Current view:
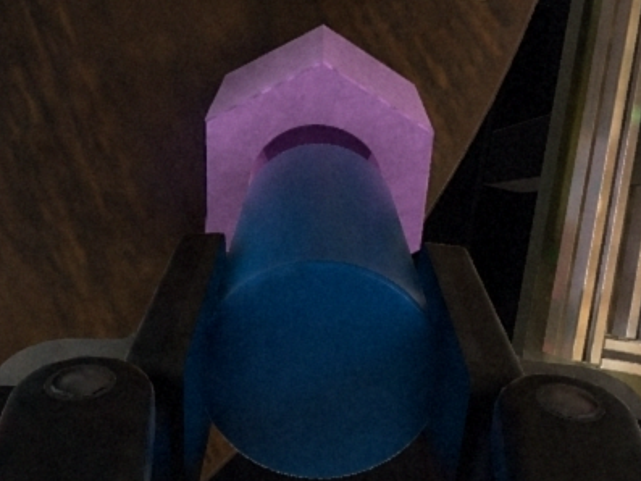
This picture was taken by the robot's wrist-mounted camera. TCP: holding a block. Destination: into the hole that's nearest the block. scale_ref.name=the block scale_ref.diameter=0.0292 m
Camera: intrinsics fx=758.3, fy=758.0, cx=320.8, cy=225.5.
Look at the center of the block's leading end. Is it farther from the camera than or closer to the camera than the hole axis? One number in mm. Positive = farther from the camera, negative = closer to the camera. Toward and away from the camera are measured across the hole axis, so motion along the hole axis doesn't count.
-4
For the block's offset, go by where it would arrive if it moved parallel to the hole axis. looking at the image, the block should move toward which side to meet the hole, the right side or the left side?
the left side
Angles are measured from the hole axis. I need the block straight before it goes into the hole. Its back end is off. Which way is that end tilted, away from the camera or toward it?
Toward the camera.
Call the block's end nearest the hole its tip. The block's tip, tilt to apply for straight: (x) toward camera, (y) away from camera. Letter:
x
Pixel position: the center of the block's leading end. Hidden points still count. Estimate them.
[318, 217]
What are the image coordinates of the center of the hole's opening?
[316, 188]
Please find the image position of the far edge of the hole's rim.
[314, 248]
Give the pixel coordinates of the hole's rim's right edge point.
[383, 190]
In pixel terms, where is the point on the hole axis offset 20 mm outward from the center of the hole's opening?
[315, 227]
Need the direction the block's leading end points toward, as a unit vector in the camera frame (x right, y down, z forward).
[-0.01, -0.33, 0.94]
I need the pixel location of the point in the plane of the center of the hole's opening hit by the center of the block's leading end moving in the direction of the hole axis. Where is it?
[319, 172]
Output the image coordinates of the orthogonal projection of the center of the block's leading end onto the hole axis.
[314, 235]
